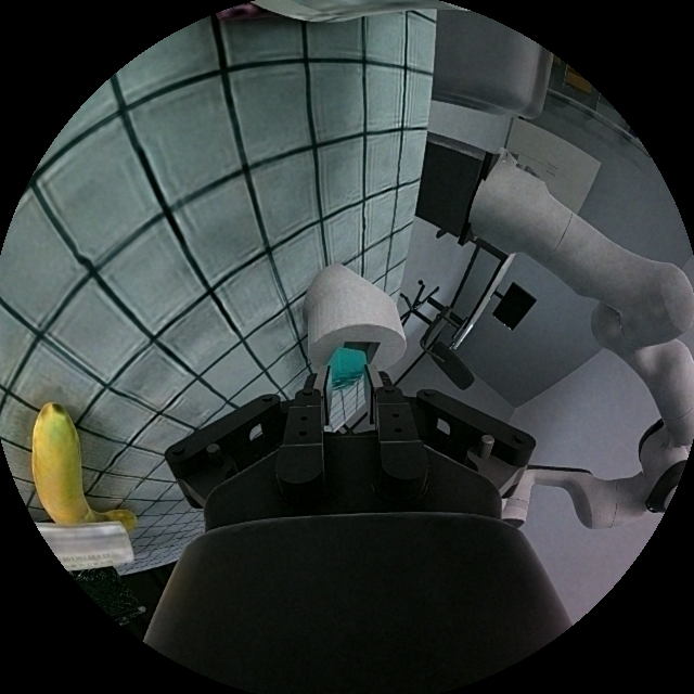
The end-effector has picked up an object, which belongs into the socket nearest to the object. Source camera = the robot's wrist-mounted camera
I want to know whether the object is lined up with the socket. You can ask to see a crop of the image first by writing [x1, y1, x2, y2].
[280, 310, 400, 430]
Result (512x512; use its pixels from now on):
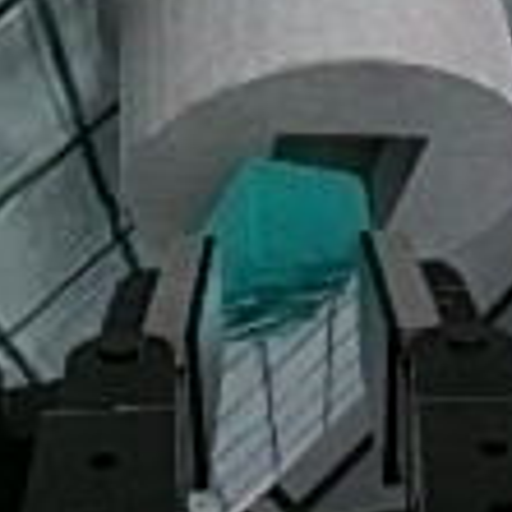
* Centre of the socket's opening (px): [332, 190]
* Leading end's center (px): [271, 210]
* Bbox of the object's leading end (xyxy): [187, 154, 362, 258]
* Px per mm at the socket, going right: 6.2
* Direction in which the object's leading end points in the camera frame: [-0.08, -0.82, 0.56]
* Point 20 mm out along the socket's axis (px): [347, 303]
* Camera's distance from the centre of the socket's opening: 16.9 cm
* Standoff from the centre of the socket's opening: 0.0 cm
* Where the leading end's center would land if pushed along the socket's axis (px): [271, 208]

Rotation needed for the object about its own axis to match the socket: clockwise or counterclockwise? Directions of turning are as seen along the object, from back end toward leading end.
Counterclockwise

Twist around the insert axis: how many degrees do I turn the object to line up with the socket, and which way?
13°, counterclockwise

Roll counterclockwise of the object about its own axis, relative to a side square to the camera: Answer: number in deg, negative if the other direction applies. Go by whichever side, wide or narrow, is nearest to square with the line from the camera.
-24

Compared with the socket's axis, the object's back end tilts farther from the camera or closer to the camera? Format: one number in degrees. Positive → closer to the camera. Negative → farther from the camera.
1

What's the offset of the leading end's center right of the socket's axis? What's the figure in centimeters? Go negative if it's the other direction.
-1.0

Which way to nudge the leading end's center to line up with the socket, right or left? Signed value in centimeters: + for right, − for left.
1.0

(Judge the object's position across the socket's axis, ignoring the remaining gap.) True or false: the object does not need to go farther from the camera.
True

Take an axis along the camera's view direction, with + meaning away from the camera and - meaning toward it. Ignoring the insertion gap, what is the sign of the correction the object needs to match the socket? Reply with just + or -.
-

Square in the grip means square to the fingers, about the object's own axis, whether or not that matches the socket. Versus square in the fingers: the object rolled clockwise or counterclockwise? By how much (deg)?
Clockwise, 23°

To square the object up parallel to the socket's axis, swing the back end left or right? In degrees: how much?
Right, 1°

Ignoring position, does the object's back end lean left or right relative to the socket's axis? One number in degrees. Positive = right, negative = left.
-1
